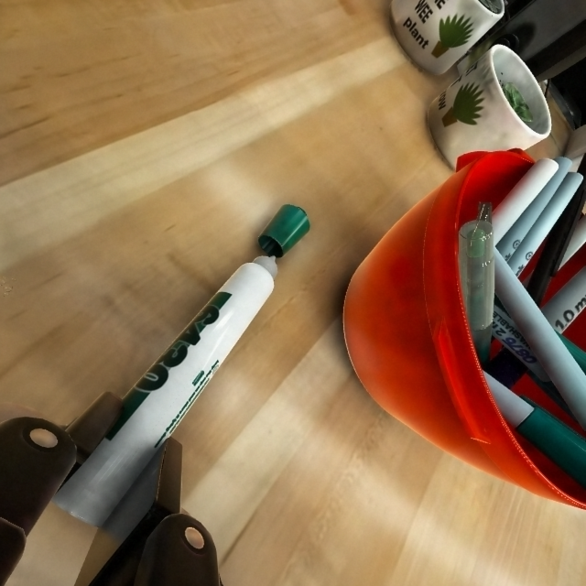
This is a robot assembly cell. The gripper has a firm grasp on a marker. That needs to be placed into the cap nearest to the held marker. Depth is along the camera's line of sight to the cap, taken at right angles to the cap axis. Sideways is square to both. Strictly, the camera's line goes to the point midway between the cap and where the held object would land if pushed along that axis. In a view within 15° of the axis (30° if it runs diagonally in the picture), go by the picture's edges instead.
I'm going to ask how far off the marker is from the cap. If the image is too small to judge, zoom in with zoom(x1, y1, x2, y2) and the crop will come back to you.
zoom(210, 200, 340, 330)
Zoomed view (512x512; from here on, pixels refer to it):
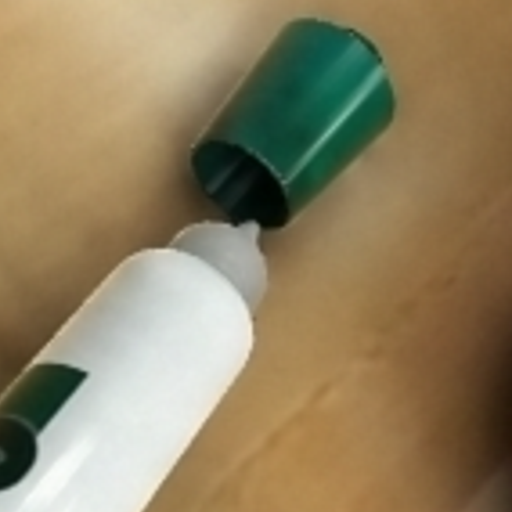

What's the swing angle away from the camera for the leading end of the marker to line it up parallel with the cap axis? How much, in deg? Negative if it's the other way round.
-10

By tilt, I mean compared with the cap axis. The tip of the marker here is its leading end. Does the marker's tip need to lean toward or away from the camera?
It needs to lean toward the camera.

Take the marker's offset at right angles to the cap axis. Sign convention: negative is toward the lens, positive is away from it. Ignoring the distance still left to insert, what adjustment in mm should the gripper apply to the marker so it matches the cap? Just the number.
4.7

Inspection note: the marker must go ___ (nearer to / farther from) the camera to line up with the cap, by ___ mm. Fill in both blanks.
Farther from, 4.7 mm
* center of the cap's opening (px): (240, 186)
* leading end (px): (253, 225)
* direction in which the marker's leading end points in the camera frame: [0.43, -0.66, 0.62]
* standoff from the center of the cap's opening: 5.9 mm
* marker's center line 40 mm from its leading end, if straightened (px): (36, 481)
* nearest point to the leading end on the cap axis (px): (213, 217)
